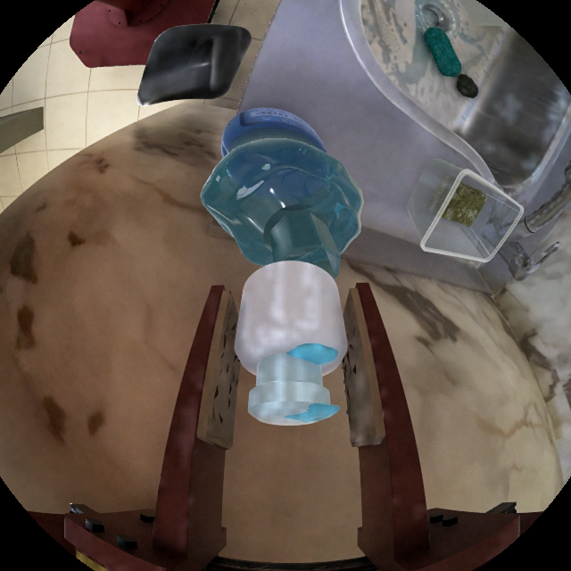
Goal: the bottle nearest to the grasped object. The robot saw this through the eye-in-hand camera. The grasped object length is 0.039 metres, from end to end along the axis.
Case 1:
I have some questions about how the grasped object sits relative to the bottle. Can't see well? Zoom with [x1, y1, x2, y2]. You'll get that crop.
[160, 190, 400, 430]
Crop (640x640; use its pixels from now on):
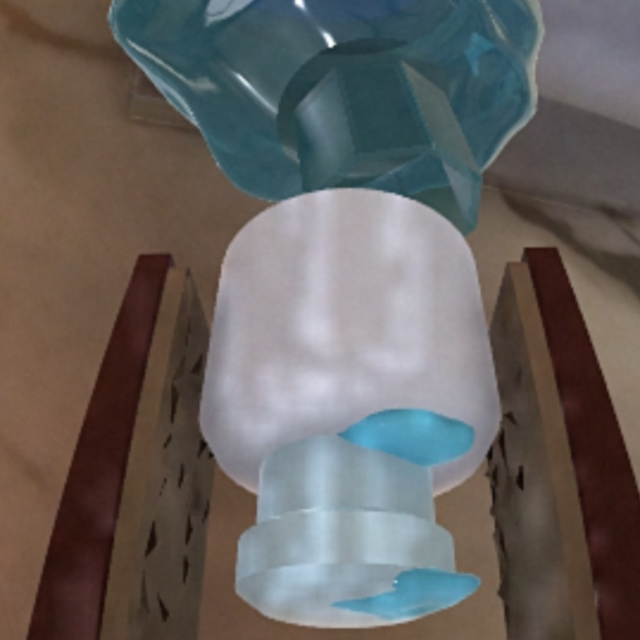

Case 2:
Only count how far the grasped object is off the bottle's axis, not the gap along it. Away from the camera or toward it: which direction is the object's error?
Toward the camera.

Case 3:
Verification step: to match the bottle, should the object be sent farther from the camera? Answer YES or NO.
YES

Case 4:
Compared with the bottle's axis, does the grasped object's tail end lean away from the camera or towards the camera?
towards

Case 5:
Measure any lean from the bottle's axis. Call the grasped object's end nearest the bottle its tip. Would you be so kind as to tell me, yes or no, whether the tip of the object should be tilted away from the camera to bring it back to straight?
No

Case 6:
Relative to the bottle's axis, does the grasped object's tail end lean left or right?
left

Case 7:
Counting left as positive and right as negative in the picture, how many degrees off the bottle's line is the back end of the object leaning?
7°

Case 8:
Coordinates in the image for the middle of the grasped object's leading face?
(348, 289)

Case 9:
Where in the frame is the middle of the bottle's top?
(395, 216)

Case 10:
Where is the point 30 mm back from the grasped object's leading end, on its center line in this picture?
(351, 525)

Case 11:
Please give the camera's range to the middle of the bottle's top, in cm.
8.6 cm

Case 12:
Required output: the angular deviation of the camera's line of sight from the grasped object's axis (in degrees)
47 degrees

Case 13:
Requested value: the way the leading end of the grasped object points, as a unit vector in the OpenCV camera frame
[0.00, -0.70, 0.72]

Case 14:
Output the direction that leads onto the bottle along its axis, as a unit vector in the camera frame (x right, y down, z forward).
[-0.13, -0.75, 0.65]

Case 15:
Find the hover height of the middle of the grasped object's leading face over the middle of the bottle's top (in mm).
12.0 mm

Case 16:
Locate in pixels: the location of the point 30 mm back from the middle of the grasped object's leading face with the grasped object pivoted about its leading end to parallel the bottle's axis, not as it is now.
(392, 530)

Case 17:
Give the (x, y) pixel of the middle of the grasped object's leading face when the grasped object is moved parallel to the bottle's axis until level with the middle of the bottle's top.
(335, 218)

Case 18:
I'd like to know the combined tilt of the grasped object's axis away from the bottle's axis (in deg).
9 degrees

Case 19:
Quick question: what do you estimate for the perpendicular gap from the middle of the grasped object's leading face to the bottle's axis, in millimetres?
8.2 mm
